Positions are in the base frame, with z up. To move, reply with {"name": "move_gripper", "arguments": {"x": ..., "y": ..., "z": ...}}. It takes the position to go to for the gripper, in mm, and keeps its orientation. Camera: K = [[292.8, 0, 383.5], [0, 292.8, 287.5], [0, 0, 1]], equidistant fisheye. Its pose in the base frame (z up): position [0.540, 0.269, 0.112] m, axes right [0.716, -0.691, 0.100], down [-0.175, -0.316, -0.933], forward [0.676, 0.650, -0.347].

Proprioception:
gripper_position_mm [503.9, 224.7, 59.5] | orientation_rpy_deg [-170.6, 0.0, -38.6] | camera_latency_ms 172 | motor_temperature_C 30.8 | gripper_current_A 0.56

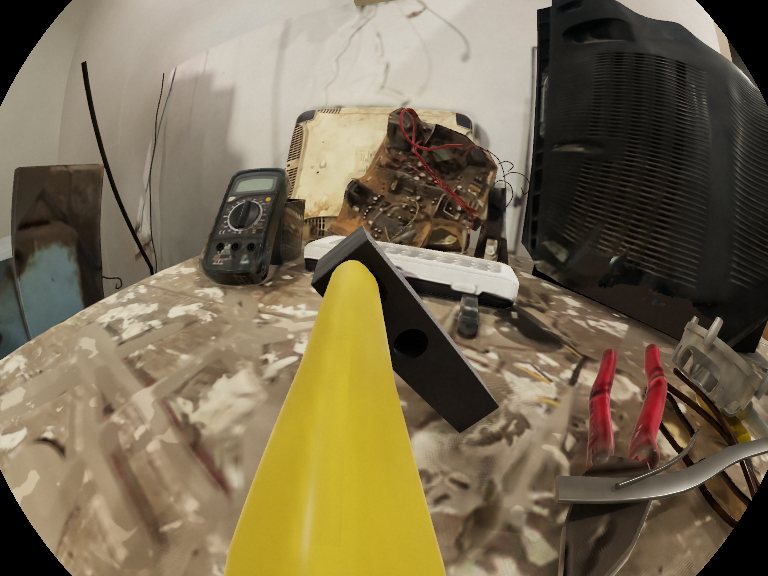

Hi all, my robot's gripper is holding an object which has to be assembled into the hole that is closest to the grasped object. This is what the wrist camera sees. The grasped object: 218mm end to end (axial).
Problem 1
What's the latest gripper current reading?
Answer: 0.56 A
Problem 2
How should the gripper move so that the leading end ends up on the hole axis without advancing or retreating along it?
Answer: {"name": "move_gripper", "arguments": {"x": 506.6, "y": 222.7, "z": 55.1}}
